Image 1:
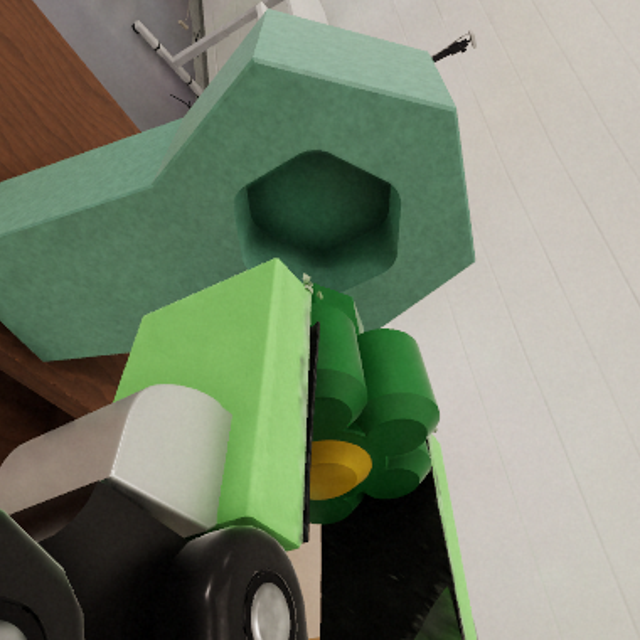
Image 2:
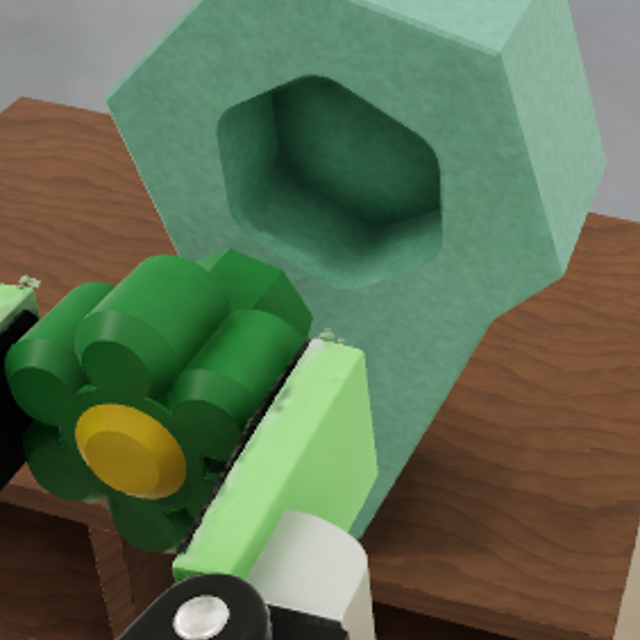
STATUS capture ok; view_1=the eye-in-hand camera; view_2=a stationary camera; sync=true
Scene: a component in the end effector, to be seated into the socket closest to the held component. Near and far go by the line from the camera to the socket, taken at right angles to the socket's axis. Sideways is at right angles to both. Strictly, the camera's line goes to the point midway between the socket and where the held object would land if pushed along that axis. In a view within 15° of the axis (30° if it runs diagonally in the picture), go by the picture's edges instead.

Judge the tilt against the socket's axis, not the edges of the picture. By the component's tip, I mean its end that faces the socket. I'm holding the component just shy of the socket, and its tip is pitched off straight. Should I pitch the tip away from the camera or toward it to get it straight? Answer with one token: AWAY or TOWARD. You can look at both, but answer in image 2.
TOWARD
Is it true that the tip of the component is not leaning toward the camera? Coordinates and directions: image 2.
Yes
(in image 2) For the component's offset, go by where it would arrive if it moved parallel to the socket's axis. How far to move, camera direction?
1.8 mm toward the camera.
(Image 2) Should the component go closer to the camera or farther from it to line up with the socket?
Closer
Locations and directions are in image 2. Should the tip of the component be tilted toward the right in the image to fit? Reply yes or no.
no
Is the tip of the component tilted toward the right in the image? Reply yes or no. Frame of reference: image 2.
yes
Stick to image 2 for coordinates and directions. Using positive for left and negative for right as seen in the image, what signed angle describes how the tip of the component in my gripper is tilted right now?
-3°
